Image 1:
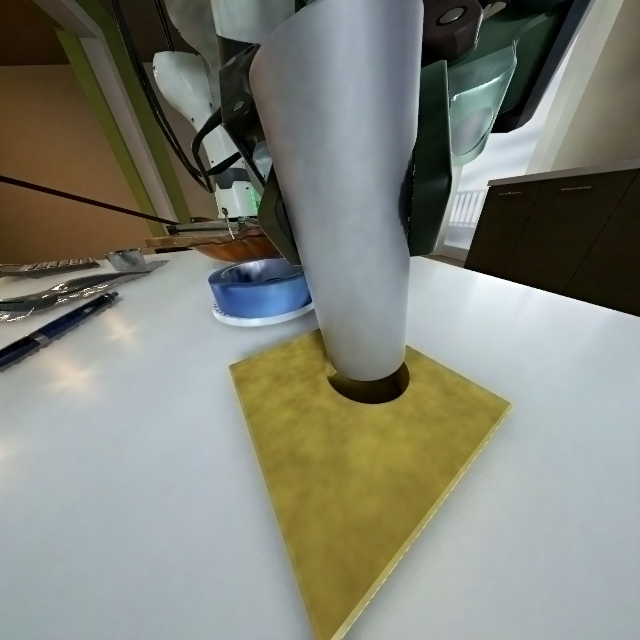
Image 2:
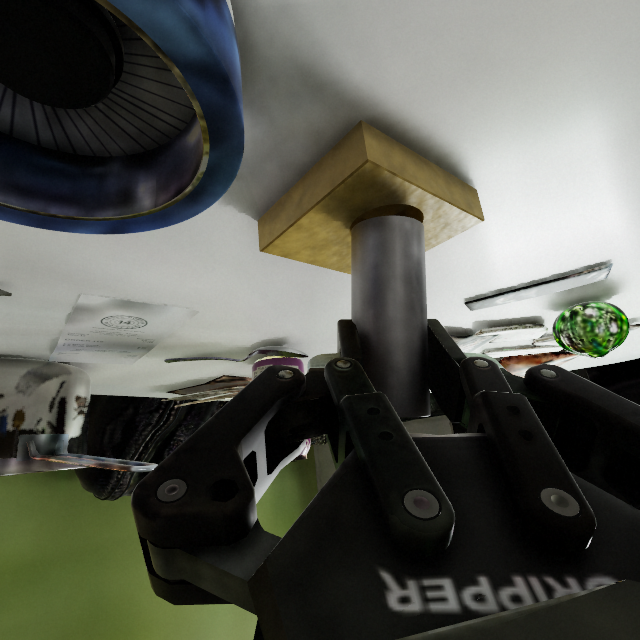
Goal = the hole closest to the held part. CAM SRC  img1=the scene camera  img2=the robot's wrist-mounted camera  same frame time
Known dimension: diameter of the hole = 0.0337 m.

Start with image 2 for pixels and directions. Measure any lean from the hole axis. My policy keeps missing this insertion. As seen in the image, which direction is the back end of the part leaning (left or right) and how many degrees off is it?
Left, 8 degrees
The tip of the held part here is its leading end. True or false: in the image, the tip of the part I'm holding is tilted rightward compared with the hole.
True
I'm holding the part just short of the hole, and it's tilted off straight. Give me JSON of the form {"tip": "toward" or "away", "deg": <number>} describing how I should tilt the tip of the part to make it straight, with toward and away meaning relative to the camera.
{"tip": "away", "deg": 6}
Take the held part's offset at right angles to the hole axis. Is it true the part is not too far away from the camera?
Yes
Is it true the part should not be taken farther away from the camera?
No
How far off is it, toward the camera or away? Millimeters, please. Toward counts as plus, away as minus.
+5 mm
